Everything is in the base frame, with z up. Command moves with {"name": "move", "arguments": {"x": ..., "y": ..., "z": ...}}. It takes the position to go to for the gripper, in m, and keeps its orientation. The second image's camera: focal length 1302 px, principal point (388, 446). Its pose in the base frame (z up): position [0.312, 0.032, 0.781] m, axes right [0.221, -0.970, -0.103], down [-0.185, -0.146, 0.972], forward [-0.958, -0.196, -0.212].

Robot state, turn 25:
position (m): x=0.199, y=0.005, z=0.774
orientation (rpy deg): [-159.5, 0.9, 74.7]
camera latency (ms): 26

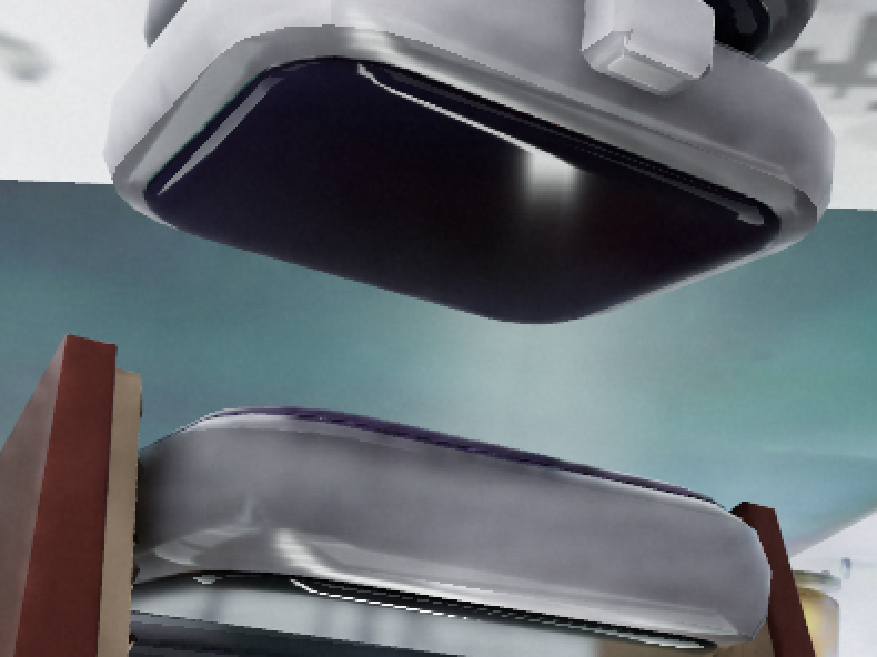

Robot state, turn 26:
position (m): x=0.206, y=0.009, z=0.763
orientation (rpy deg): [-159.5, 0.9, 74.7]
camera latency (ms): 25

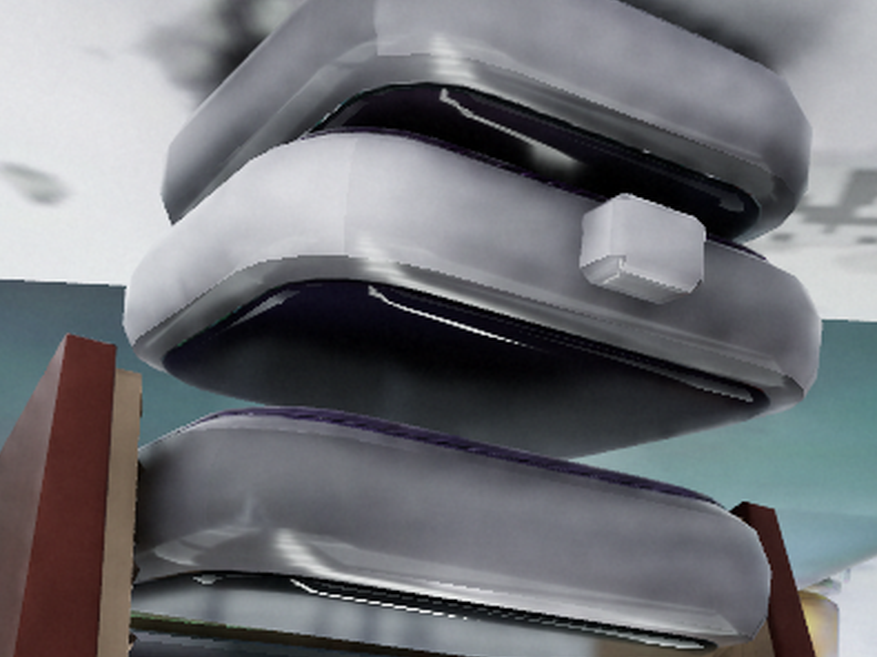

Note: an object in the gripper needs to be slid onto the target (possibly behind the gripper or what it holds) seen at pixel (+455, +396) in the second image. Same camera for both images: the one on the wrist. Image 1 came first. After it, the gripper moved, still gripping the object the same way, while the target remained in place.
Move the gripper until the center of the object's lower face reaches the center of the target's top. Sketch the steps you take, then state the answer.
Now at x=0.206, y=0.009, z=0.763
Move by x=0.002, y=-0.002, z=-0.006
x: 0.206 + 0.002 = 0.208
y: 0.009 - 0.002 = 0.007
z: 0.763 - 0.006 = 0.757
Answer: {"name": "move", "arguments": {"x": 0.208, "y": 0.007, "z": 0.757}}

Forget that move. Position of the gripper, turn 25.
x=0.199, y=0.005, z=0.774
